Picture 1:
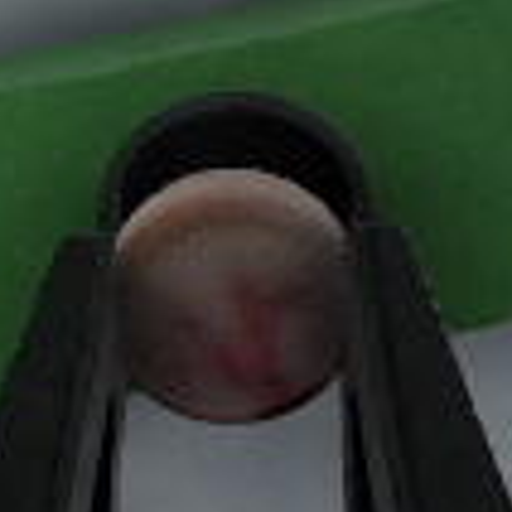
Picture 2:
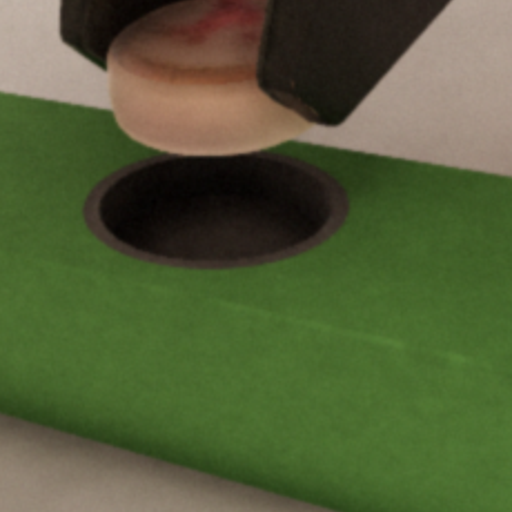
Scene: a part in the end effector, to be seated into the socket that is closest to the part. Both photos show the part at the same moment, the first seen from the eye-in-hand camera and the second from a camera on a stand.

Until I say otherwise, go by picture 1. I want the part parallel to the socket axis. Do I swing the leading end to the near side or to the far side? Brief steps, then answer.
Leading end at (232, 281)
10 mm back along its center line: (232, 317)
If it were straight, that would be at (230, 323)
The difference has a component of 5.9 px to the near side
At about 8.91 px/mm, that's 5.9 / 8.91 = 0.7 mm
Its tail end leans asin(0.7 / 10) = 4° that way, so its leading end points to the far side
Answer: Near side
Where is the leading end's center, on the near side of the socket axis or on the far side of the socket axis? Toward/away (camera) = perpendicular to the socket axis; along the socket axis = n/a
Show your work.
Picture 1: leading end at (232, 281), socket at (234, 224)
Picture 2: leading end at (222, 110), socket at (214, 204)
Let g be the gap along the axis, d the offset away from picture 1's camera, and s the offset to the right in picture 1
s ≈ 0.1 mm
In picture 1 it looks 6.2 mm out along the axis: 0.37 g + 0.93 d = 6.2
In picture 2 it looks 11.3 mm out along the axis: 0.89 g + 0.35 d + 0.3 s = 11.3
Solving: g = 11.9 mm, d = 1.9 mm
Answer: Far side
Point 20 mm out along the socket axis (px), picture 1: (231, 298)
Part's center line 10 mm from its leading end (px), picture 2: (217, 33)
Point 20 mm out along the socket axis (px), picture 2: (212, 52)
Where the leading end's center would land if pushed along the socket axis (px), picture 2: (223, 198)
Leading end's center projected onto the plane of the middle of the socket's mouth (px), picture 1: (234, 238)
